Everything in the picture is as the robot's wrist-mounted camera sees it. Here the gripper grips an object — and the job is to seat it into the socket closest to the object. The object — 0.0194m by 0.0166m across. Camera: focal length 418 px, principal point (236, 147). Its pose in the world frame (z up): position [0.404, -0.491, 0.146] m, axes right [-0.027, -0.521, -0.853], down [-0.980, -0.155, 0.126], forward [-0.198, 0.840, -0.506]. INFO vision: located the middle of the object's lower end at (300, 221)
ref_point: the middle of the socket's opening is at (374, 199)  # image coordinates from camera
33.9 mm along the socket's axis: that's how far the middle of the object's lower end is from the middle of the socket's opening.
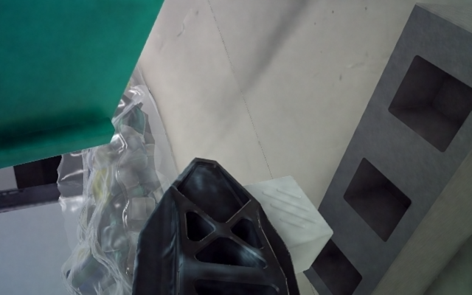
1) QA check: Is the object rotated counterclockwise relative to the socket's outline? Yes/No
No
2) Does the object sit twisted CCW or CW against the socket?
It sits twisted 6° CW.
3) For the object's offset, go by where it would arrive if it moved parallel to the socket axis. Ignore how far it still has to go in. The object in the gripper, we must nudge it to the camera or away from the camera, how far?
Away from the camera, 5 mm.
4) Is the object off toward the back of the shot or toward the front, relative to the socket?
Toward the front
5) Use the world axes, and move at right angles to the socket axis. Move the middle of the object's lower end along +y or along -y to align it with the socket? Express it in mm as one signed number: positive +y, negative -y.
5
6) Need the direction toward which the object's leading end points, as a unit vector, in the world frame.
[0.01, 0.01, -1.00]
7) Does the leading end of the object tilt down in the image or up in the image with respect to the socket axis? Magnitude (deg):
1 deg up
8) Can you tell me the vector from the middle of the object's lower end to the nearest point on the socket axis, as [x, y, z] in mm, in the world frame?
[-1.8, 4.7, 0.0]
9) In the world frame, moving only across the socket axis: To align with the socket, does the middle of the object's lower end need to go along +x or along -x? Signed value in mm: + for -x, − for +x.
2
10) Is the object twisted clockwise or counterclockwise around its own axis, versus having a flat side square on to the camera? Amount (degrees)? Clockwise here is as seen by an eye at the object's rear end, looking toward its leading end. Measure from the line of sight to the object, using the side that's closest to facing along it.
28 deg counterclockwise
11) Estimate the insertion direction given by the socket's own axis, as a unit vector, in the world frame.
[0.00, 0.00, -1.00]
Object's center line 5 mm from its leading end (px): (285, 226)
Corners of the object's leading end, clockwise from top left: (292, 174), (335, 232), (309, 269), (271, 213)
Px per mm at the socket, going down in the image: 3.2
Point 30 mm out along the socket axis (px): (300, 219)
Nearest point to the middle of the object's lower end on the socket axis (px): (289, 222)
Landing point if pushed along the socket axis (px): (386, 197)
